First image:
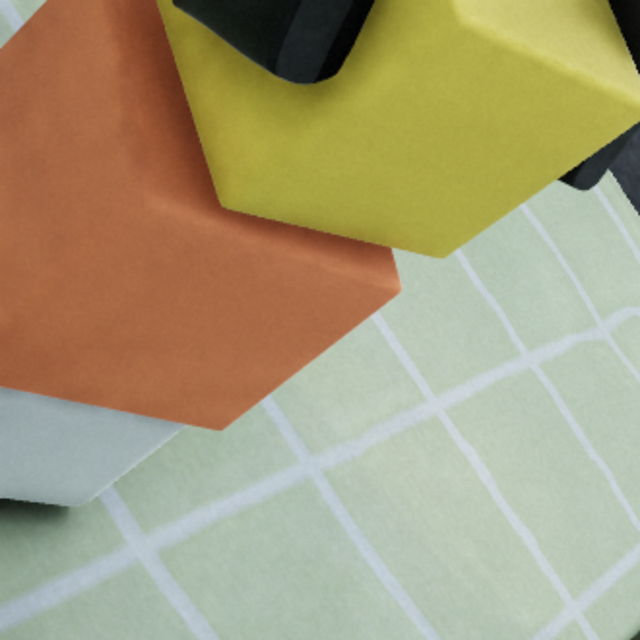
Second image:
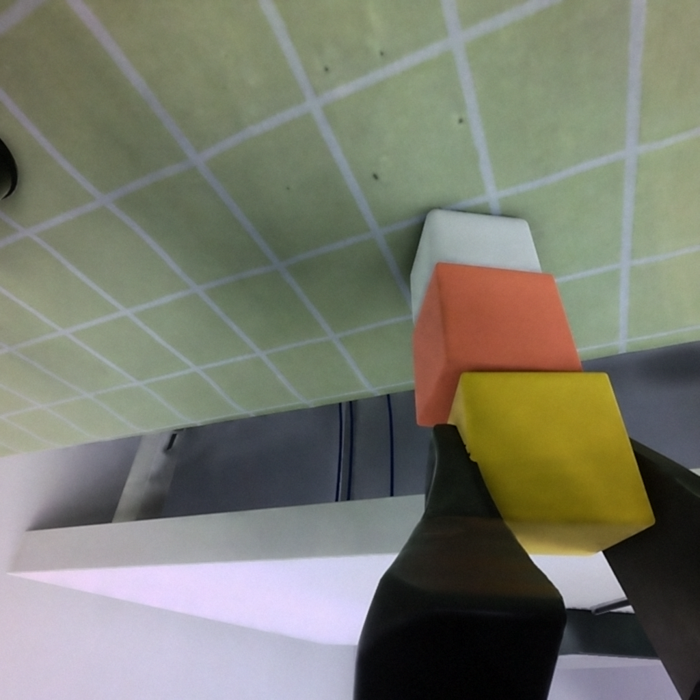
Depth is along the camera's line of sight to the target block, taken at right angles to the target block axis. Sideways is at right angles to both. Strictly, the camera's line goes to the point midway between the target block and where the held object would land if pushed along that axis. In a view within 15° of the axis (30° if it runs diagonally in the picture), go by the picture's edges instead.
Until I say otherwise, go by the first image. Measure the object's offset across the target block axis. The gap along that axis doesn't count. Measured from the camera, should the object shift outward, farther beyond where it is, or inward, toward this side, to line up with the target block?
Inward
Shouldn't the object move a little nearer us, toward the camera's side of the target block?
Yes
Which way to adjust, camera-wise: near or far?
Near.
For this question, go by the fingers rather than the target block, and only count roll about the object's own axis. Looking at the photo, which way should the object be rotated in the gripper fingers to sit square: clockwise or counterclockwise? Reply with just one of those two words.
clockwise
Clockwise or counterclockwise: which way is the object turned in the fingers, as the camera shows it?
counterclockwise
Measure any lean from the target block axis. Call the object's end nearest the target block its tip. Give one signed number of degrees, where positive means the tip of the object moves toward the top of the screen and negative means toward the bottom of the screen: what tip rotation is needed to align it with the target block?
-2
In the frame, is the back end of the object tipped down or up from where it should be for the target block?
down
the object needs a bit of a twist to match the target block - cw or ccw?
cw
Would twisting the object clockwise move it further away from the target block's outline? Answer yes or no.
No
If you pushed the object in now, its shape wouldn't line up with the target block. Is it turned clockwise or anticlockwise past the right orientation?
It's turned anticlockwise past it.
